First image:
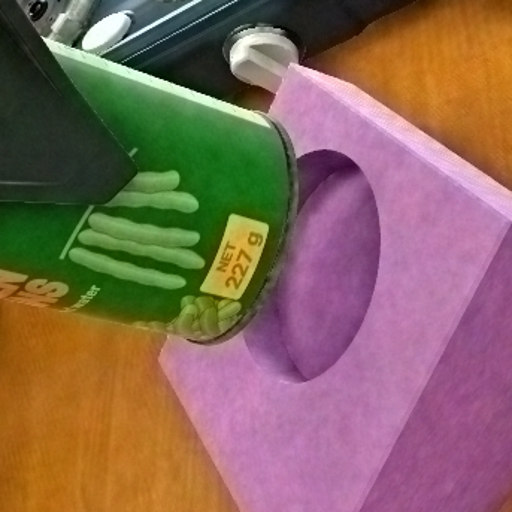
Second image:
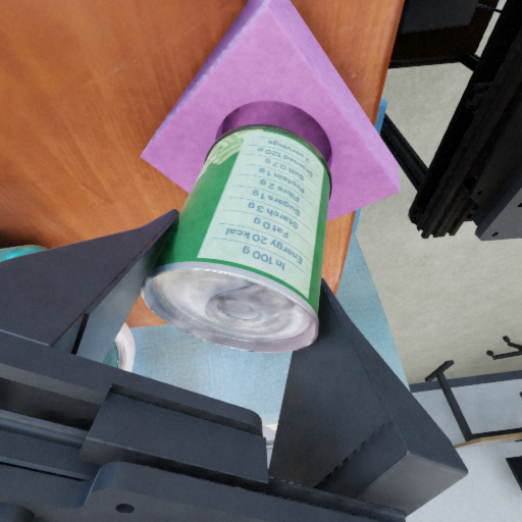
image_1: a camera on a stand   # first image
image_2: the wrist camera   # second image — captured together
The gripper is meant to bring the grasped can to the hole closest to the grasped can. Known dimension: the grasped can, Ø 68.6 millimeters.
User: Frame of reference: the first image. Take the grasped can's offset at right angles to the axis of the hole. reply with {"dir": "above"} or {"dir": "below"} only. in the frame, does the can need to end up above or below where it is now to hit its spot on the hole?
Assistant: {"dir": "below"}
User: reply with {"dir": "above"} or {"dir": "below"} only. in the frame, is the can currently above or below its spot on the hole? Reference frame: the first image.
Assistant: {"dir": "above"}
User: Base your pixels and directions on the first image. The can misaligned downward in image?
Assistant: No
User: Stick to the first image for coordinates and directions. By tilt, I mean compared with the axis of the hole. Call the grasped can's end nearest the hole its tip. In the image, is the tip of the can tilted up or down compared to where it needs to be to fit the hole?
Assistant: down
